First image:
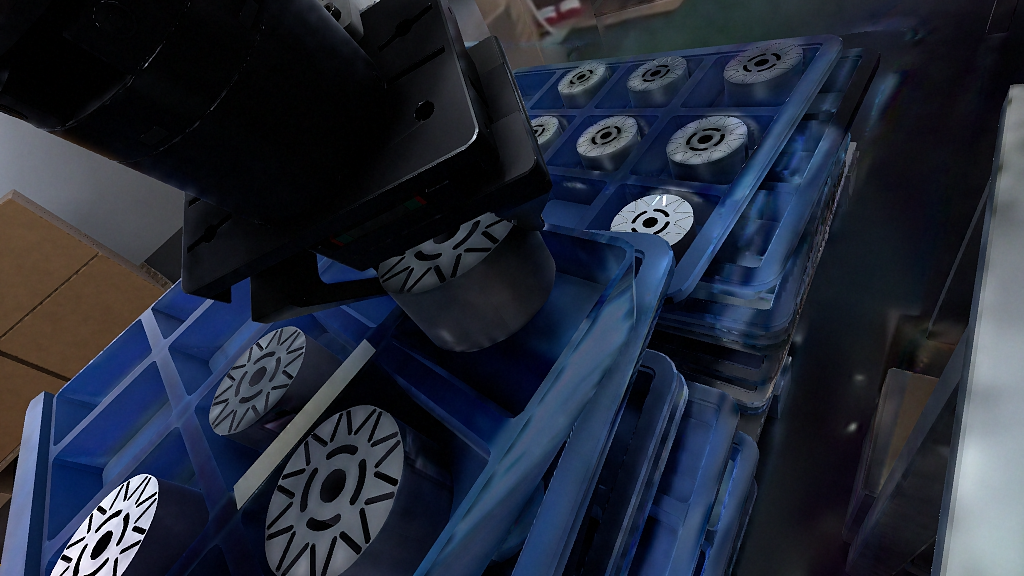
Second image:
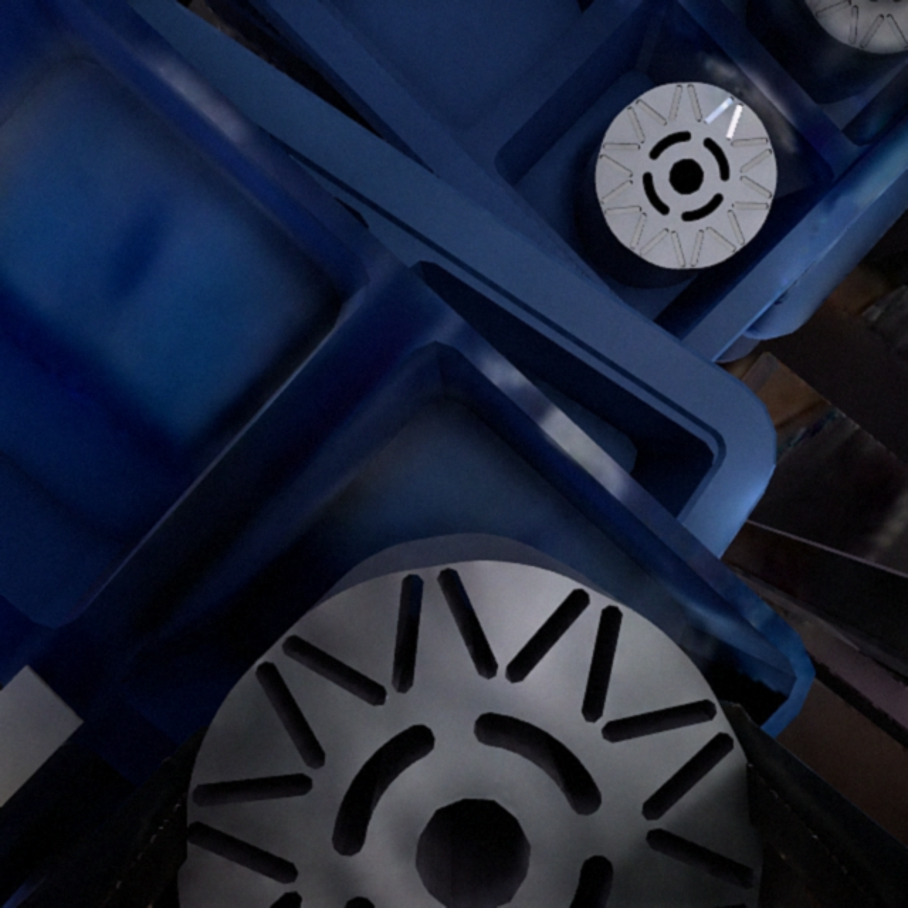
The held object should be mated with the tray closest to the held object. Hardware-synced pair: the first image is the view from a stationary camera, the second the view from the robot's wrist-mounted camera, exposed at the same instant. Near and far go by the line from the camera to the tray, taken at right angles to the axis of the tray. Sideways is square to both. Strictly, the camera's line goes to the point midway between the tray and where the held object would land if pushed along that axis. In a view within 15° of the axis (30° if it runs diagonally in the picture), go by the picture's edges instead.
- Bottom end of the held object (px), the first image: [488, 292]
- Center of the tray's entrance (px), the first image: [497, 297]
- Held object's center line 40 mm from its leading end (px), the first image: [447, 234]
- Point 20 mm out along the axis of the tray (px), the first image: [479, 274]
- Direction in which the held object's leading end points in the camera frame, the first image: [0.44, 0.67, 0.60]
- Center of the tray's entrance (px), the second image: [462, 681]
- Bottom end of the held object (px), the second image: [462, 726]
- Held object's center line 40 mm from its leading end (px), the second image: [472, 852]
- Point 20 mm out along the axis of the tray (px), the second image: [466, 730]
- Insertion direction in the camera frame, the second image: [-0.02, -0.06, 1.00]
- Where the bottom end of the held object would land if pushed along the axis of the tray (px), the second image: [461, 701]
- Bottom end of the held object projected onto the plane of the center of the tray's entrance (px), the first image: [497, 303]

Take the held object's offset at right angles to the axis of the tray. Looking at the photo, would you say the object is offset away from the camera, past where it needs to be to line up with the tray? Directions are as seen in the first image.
No

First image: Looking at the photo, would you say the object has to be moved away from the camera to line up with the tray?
Yes

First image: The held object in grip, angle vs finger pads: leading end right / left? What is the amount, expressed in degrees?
Left, 1 degree

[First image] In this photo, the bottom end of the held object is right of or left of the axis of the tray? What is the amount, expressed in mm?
Left, 2.2 mm

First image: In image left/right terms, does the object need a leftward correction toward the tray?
No

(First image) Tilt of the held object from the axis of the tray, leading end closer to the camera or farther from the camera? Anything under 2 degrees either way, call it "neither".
Closer

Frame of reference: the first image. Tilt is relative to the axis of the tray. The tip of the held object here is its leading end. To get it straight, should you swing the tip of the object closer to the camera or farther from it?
farther
